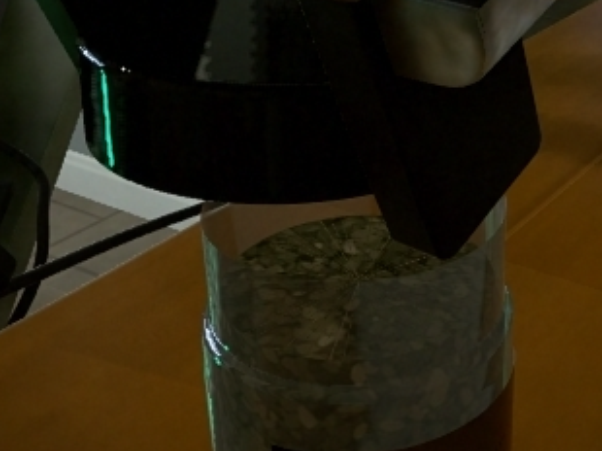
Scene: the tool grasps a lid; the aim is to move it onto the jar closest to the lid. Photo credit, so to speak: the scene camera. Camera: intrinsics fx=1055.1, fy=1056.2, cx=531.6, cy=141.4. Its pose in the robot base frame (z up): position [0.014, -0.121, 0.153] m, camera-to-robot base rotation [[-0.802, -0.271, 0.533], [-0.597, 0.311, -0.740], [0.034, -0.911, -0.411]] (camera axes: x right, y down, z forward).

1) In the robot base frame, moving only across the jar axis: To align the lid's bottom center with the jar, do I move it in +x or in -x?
-x
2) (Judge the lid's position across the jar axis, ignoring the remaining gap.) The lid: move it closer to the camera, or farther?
Farther
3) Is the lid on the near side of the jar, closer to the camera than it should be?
Yes
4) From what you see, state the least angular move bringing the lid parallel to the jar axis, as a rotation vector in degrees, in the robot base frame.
[-3, 0, 0]
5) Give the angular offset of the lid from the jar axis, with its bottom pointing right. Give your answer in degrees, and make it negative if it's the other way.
-2
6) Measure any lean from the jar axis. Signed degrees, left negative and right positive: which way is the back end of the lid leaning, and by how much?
+2°
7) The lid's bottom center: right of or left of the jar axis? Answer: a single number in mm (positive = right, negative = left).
-8.4
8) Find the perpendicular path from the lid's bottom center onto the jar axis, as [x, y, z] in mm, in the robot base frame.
[-3.4, -8.2, 0.0]
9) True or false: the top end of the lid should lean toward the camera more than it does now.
True
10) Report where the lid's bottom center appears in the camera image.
(285, 125)
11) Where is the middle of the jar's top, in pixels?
(359, 279)
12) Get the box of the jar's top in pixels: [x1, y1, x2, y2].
[217, 214, 496, 361]
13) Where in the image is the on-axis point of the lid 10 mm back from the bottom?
(283, 47)
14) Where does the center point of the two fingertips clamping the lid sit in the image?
(317, 144)
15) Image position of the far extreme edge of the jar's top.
(353, 214)
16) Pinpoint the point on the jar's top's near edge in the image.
(368, 360)
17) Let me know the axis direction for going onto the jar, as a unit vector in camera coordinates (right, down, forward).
[-0.03, 0.91, 0.41]
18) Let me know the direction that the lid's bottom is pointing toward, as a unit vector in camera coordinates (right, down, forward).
[-0.07, 0.92, 0.38]
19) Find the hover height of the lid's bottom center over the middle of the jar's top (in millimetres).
24.4
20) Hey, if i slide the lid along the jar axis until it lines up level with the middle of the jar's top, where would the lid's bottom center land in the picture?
(296, 295)
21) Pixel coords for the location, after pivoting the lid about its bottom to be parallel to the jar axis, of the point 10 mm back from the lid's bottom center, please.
(280, 47)
